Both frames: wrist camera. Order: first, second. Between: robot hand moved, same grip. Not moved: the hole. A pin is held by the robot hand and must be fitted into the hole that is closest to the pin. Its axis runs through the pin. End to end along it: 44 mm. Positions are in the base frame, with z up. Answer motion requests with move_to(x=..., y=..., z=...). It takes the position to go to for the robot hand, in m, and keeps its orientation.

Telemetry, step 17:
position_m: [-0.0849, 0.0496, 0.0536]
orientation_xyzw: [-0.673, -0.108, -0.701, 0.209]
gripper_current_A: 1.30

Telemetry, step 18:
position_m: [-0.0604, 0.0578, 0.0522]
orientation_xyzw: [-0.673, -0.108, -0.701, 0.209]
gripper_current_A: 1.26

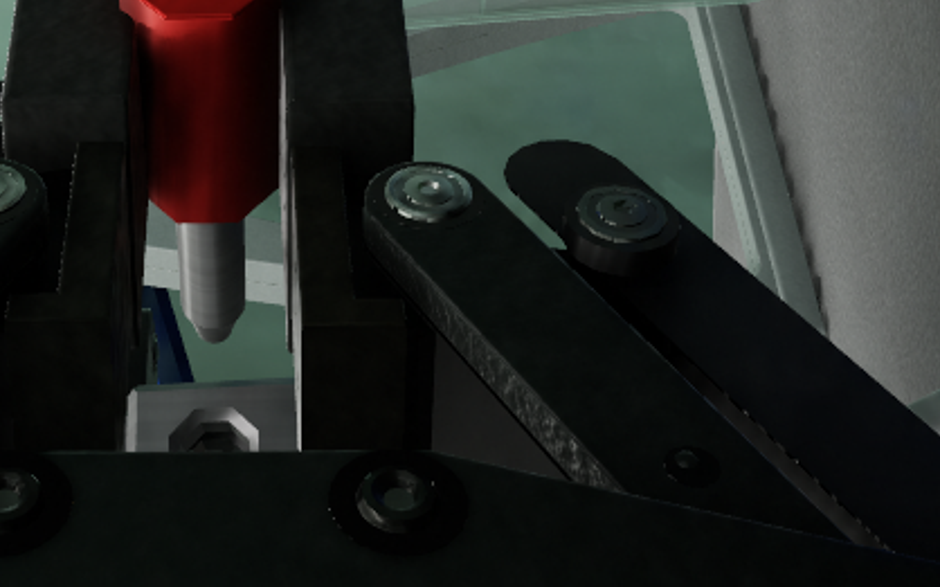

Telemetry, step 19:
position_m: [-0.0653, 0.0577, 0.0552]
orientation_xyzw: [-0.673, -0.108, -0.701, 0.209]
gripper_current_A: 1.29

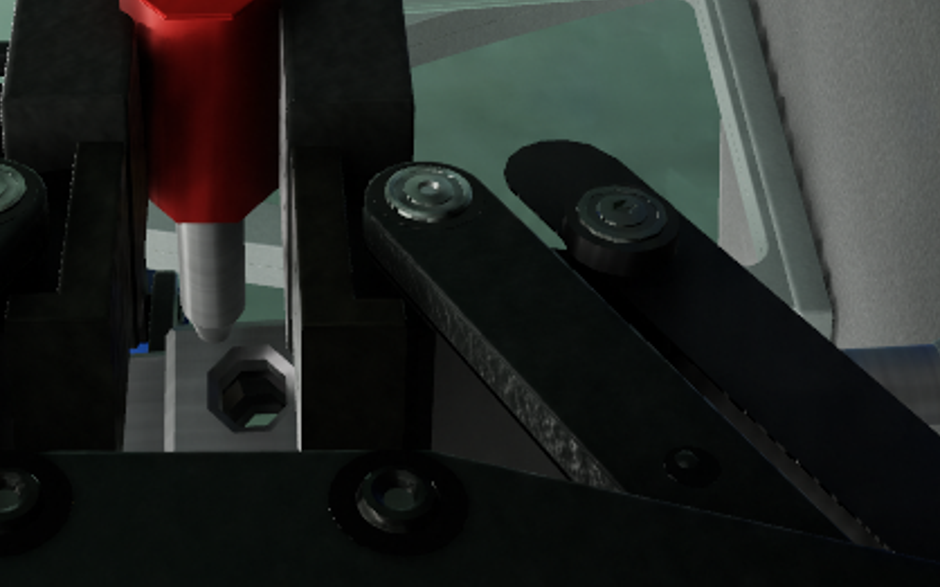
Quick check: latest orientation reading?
[-0.673, -0.108, -0.701, 0.209]

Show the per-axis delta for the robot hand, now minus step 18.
[-0.0049, -0.0001, 0.0030]
